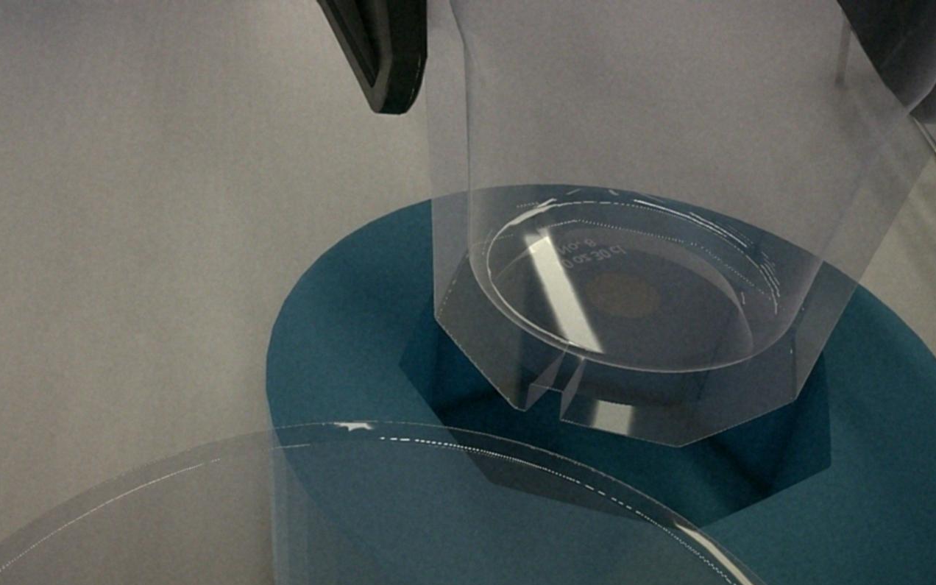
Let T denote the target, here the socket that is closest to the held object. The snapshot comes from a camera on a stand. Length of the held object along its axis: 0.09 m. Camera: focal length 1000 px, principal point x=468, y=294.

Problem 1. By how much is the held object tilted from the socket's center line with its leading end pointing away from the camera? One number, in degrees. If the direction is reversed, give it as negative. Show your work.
Leading end at x=619, y=317
50 mm back along its center line: x=680, y=49
If it were straight, that would be at x=679, y=51
The difference has a component of 2.2 px farther from the camera
At about 2.52 px/mm, that's 2.2 / 2.52 = 0.9 mm
Its upper end leans asin(0.9 / 50) = 1° that way, so its leading end points closer to the camera
So: -1
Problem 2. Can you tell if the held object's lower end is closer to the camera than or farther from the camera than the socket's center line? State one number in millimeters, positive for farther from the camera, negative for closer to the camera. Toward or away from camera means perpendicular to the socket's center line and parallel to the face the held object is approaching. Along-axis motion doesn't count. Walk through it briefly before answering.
Leading end at x=619, y=317, socket at x=618, y=358
Gap along the axis ≈ 6.1 mm
Pushed straight in, it lands at x=613, y=343
Its miss has a component of 12.9 px farther from the camera
Scale that way ≈ 3.44 px/mm
Offset = 12.9 / 3.44 = 3.8 mm
So: 3.8
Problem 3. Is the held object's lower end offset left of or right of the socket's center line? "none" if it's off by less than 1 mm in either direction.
Left
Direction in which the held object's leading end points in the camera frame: [-0.10, 0.81, 0.58]
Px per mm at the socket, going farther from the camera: 3.5
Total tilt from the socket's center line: 1 degree
